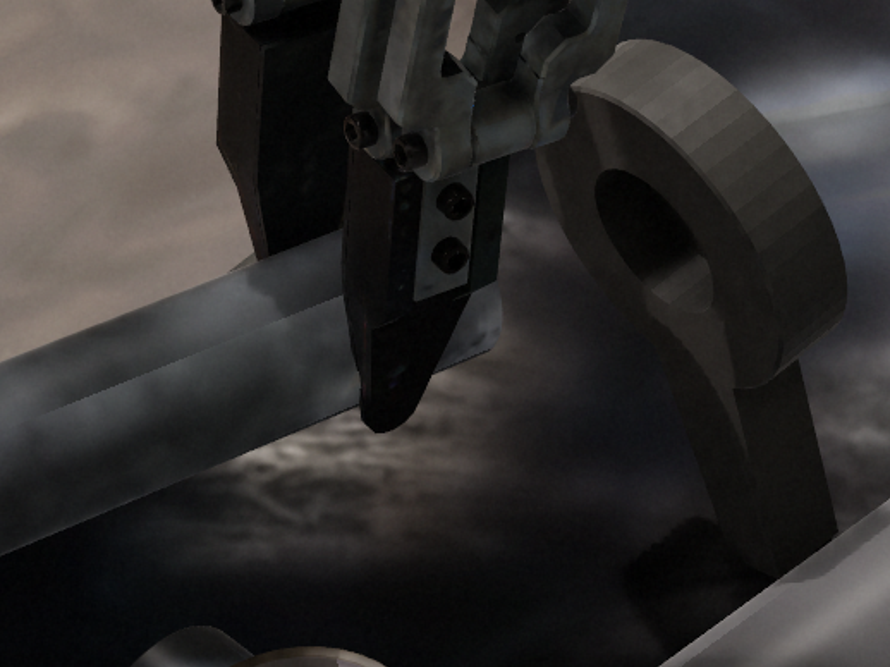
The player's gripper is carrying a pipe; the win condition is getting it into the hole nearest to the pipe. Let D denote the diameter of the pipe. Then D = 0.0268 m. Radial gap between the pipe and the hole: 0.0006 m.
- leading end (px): (455, 274)
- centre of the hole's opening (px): (653, 241)
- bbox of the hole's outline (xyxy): [594, 169, 713, 313]
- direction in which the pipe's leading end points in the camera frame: [0.82, -0.34, 0.47]
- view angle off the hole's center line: 65°
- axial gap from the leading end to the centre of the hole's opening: 29.4 mm
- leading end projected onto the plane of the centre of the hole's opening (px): (590, 174)
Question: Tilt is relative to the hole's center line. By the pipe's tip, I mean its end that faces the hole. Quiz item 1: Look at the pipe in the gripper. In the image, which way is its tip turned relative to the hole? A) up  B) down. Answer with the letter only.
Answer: B
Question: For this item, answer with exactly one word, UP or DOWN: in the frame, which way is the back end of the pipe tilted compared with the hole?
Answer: UP
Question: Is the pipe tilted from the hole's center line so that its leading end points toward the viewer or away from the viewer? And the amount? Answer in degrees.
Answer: 6° away
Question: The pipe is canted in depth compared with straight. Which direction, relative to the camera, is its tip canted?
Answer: Away from the camera
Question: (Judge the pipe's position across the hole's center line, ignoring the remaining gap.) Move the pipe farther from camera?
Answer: No
